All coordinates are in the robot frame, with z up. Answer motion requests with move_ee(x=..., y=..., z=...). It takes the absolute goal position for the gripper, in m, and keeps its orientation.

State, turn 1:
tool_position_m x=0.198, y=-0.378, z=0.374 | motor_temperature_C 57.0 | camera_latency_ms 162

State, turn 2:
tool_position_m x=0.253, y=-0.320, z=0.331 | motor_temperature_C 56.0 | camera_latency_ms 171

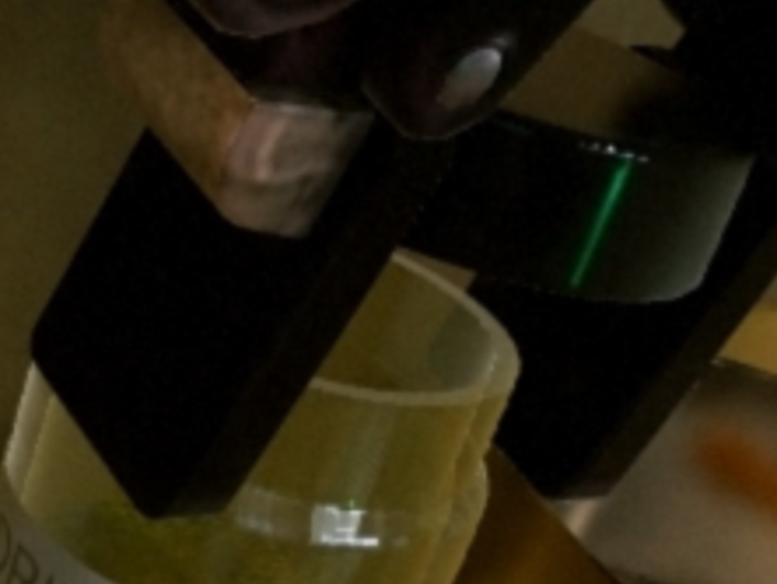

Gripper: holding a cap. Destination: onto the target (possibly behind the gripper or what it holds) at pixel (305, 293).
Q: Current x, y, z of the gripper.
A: x=0.253, y=-0.320, z=0.331

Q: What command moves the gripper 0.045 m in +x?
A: move_ee(x=0.298, y=-0.320, z=0.331)

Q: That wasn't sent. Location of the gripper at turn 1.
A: x=0.198, y=-0.378, z=0.374
